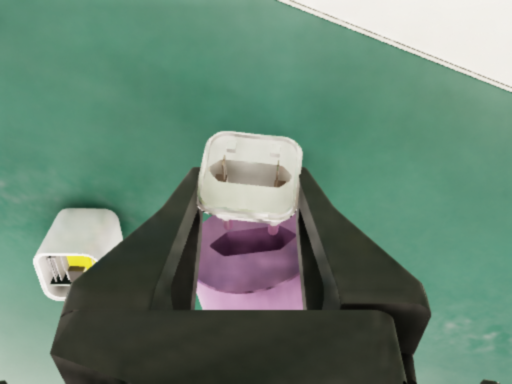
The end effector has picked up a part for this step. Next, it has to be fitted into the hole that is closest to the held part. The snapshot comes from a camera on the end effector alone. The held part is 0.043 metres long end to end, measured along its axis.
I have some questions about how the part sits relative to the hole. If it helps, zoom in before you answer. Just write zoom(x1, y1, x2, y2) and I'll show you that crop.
zoom(150, 100, 340, 290)
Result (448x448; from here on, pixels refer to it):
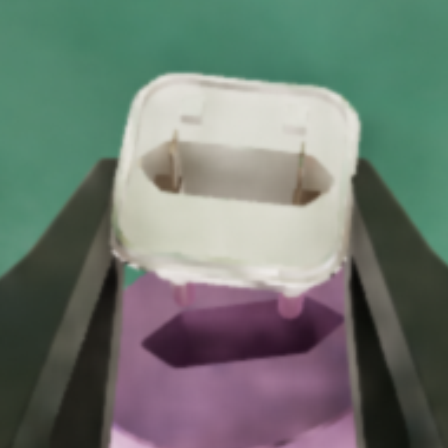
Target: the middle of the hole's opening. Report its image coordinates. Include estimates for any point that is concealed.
[242, 331]
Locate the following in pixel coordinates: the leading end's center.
[237, 307]
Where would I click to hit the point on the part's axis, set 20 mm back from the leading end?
[236, 246]
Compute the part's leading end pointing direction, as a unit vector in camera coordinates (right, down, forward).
[0.00, 0.53, 0.85]
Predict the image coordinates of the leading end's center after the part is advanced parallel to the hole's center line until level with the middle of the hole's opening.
[242, 328]
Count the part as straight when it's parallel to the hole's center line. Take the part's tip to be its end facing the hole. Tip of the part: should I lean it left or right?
Right.
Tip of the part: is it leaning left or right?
Left.
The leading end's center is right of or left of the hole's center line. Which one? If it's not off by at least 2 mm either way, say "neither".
neither
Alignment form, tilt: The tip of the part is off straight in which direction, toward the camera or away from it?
The tip is off straight by 24° away from the camera.
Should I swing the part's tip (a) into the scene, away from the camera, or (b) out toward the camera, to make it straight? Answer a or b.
b
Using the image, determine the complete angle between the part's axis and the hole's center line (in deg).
25
